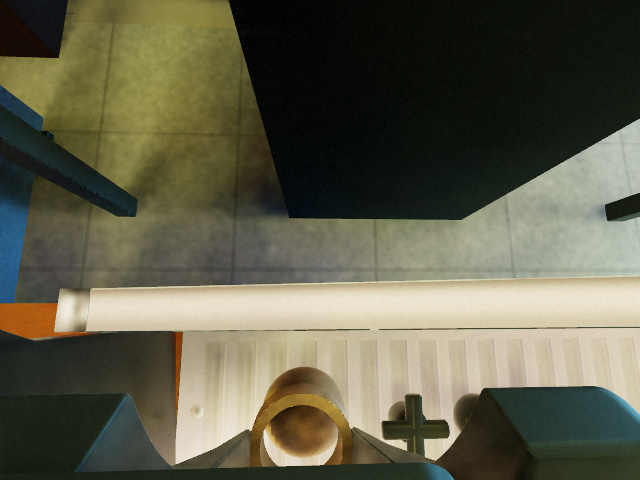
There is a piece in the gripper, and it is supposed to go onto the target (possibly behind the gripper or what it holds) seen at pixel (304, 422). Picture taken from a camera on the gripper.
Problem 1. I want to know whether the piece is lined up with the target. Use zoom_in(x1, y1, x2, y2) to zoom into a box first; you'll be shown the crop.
zoom_in(180, 310, 350, 480)
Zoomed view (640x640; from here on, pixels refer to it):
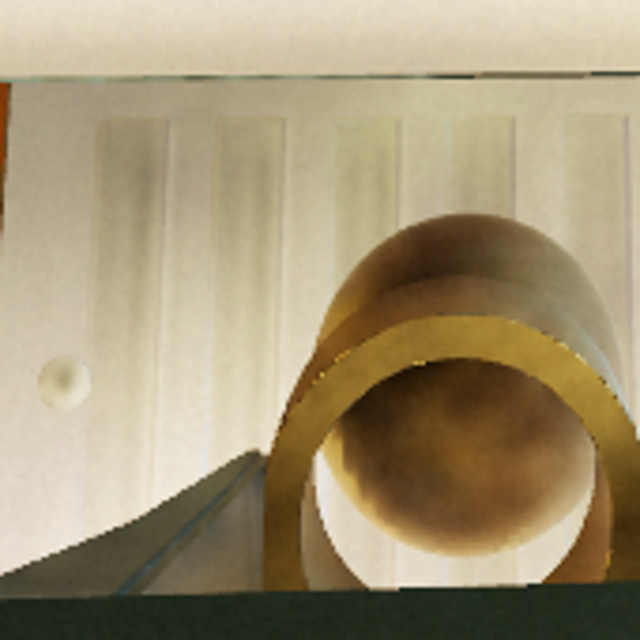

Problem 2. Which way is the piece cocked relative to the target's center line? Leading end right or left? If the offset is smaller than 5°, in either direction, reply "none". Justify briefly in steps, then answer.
Leading end at [455, 463]
10 mm back along its center line: [456, 500]
If it were straight, that would be at [456, 494]
The difference has a component of 0.2 px right
At about 9.38 px/mm, that's 0.2 / 9.38 = 0.0 mm
Its back end leans asin(0.0 / 10) = 0° that way
So: none

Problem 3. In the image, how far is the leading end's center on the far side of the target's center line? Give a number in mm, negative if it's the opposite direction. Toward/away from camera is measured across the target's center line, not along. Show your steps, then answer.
Leading end at [455, 463], target at [469, 423]
Gap along the axis ≈ 2.5 mm
Pushed straight on, it lands at [455, 456]
Its miss has a component of 32.4 px to the far side
Scale that way ≈ 9.31 px/mm
Offset = 32.4 / 9.31 = 3.5 mm
So: 3.5

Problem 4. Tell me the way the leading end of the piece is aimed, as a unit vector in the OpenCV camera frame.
[-0.06, 0.14, 0.99]

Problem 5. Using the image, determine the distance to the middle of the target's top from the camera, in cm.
17.6 cm

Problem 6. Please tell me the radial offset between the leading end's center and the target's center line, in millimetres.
3.9 mm
